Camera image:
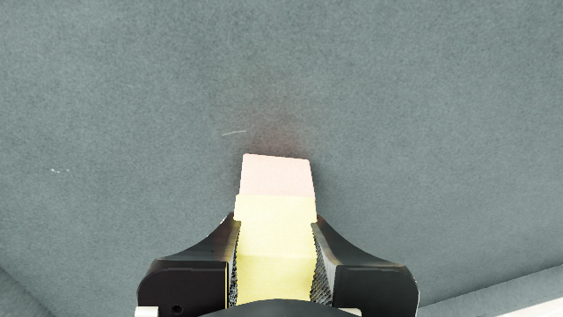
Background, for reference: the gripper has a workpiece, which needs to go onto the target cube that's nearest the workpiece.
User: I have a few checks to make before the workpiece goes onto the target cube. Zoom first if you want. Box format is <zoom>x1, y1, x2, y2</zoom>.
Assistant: <zoom>200, 157, 360, 317</zoom>
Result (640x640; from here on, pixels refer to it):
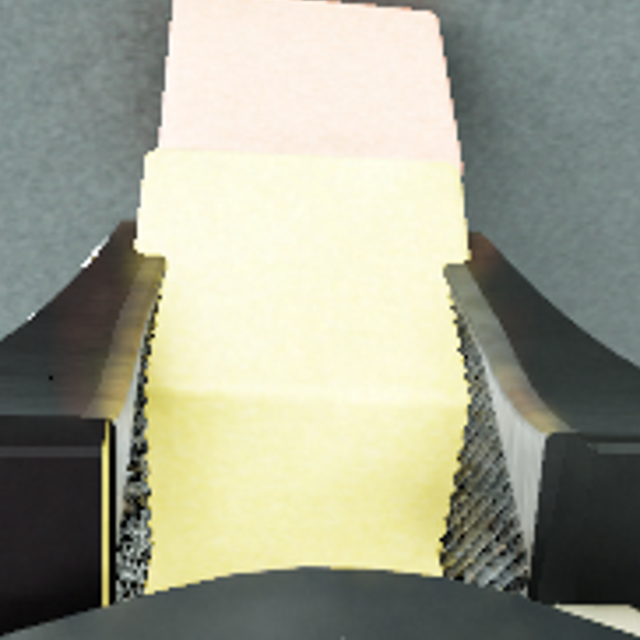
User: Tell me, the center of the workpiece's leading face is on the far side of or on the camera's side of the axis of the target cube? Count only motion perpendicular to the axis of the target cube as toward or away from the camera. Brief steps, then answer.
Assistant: Leading end at [295, 261], target cube at [295, 273]
Gap along the axis ≈ 2.7 mm
Pushed straight on, it lands at [295, 246]
Its miss has a component of 26.4 px towards the camera
Scale that way ≈ 6.64 px/mm
Offset = 26.4 / 6.64 = 4.0 mm
=> camera's side
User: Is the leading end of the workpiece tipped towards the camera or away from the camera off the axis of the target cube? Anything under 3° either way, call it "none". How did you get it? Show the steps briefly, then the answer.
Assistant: Leading end at [295, 261]
30 mm back along its center line: [293, 472]
If it were straight, that would be at [296, 452]
The difference has a component of 21.1 px away from the camera
At about 7.12 px/mm, that's 21.1 / 7.12 = 3.0 mm
Its rear end leans asin(3.0 / 30) = 6° that way, so its leading end points towards the camera
=> towards
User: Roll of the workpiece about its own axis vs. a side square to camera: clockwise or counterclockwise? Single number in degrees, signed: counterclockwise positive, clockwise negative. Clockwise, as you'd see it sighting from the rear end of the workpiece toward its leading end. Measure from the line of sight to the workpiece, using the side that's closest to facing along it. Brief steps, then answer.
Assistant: Across its leading end, its midline runs from [145, 254] to [443, 268]
Square to the camera, that would run from [145, 260] to [444, 262]
So it's rolled about 3° clockwise
=> -3
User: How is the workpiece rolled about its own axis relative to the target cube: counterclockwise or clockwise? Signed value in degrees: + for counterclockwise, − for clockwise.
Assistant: 4
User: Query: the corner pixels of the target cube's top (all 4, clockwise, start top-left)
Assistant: [161, 140], [464, 169], [416, 393], [138, 369]
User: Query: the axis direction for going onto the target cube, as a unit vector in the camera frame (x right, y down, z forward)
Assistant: [-0.02, -0.51, 0.86]
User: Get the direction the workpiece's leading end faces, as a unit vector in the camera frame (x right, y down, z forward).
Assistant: [-0.01, -0.60, 0.80]
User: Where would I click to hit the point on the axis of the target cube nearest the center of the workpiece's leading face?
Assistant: [295, 288]
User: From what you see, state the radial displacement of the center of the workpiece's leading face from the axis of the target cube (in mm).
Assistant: 4.0 mm
